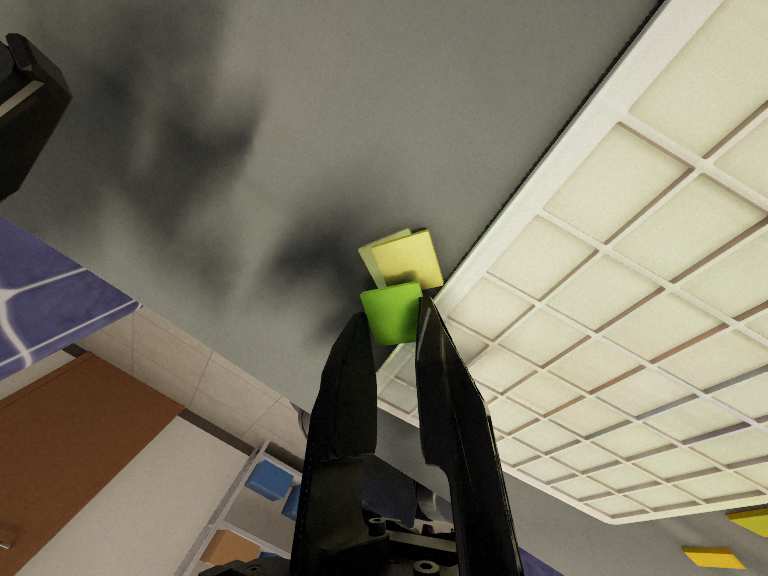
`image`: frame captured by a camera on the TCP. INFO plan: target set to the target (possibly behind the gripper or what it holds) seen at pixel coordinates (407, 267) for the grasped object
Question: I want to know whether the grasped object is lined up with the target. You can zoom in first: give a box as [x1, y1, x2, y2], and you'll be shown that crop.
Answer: [280, 200, 460, 380]
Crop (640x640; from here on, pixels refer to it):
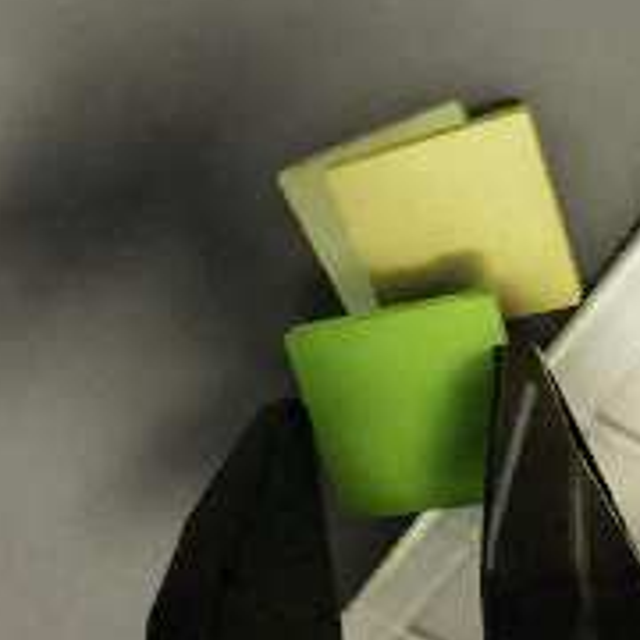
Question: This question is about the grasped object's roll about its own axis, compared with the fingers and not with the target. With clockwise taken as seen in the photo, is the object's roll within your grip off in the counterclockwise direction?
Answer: No
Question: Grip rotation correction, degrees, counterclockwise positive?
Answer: +2°
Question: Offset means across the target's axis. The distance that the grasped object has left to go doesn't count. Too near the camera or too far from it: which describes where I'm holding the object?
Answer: Too far from it.
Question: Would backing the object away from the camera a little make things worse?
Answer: Yes
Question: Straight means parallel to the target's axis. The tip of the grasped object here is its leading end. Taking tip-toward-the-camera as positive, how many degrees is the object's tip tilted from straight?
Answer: -11 degrees
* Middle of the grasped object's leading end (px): (416,405)
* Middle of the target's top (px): (453,238)
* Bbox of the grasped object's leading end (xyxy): [291, 285, 545, 508]
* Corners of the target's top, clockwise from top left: (320,171), (526,108), (584,305), (393,344)
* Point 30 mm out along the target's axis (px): (410,369)
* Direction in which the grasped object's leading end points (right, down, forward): [0.27, -0.31, 0.91]
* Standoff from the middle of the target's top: 13.1 mm
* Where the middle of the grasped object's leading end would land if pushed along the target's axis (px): (433,349)
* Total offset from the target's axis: 17.5 mm
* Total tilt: 12°
